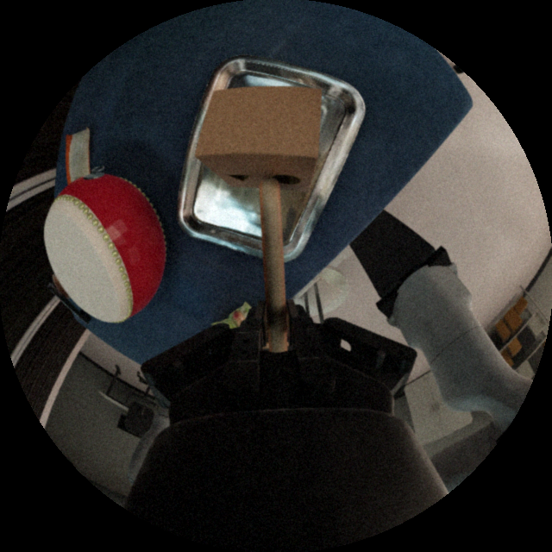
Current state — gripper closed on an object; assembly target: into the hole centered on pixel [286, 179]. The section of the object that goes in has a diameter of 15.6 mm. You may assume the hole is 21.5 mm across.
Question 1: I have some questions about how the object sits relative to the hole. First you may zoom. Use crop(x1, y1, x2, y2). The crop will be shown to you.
crop(210, 150, 310, 250)
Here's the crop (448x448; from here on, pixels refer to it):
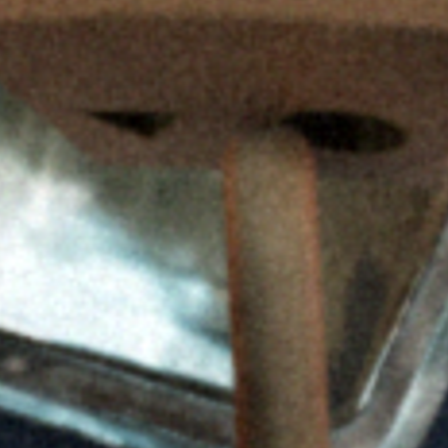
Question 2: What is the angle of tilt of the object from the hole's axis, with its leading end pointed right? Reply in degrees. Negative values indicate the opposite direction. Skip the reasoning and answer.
-9.6
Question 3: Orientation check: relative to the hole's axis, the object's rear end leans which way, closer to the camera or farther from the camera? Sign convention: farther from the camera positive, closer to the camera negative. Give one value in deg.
-1.3
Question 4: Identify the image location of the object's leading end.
(266, 131)
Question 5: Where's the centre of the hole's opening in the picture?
(342, 132)
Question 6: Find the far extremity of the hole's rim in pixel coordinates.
(337, 150)
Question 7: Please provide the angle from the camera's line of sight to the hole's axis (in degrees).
71.1 degrees
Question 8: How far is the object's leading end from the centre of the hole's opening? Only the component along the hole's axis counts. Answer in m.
0.0016 m
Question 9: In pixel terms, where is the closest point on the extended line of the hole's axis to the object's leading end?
(341, 141)
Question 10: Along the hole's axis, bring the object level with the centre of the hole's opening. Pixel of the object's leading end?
(267, 122)
